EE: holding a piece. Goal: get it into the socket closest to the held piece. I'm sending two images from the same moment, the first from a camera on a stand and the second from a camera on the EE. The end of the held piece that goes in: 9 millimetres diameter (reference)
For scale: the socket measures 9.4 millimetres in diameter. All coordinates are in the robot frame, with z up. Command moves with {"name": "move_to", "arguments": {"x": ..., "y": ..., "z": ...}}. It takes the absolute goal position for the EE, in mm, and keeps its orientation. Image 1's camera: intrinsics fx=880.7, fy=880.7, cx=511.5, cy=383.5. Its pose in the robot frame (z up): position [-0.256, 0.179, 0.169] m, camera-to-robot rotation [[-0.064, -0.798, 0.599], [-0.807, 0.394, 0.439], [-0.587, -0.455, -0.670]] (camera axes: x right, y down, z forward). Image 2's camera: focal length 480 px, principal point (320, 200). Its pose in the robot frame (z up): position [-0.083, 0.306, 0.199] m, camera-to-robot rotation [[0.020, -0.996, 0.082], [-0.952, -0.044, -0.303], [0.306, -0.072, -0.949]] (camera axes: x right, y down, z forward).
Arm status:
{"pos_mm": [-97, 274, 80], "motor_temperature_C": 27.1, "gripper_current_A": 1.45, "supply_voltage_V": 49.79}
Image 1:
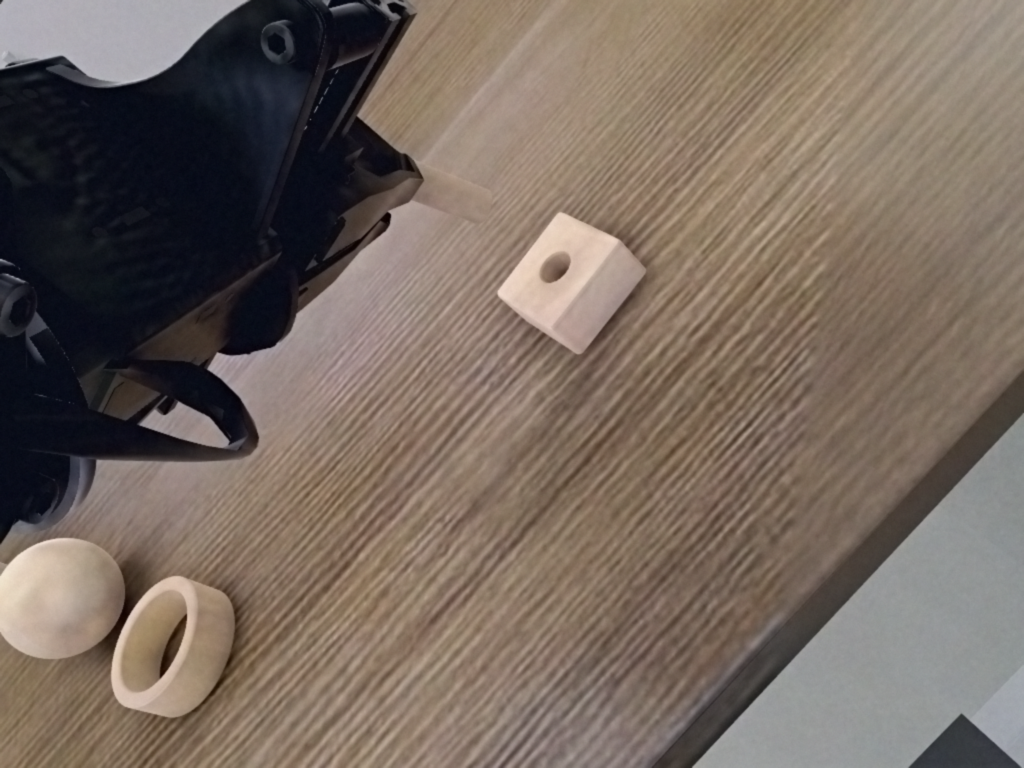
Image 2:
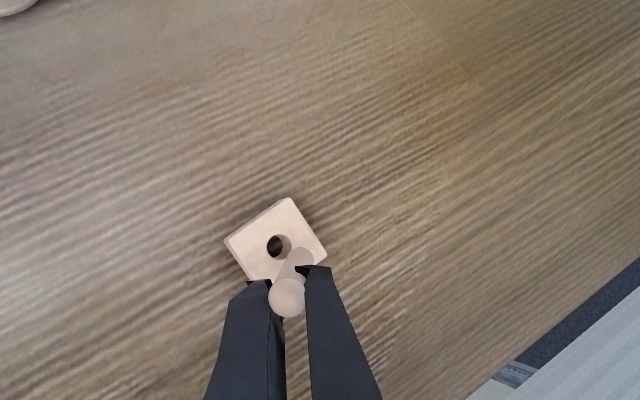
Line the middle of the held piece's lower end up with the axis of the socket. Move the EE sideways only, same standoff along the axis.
{"name": "move_to", "arguments": {"x": -93, "y": 274, "z": 80}}

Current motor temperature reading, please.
27.1 C
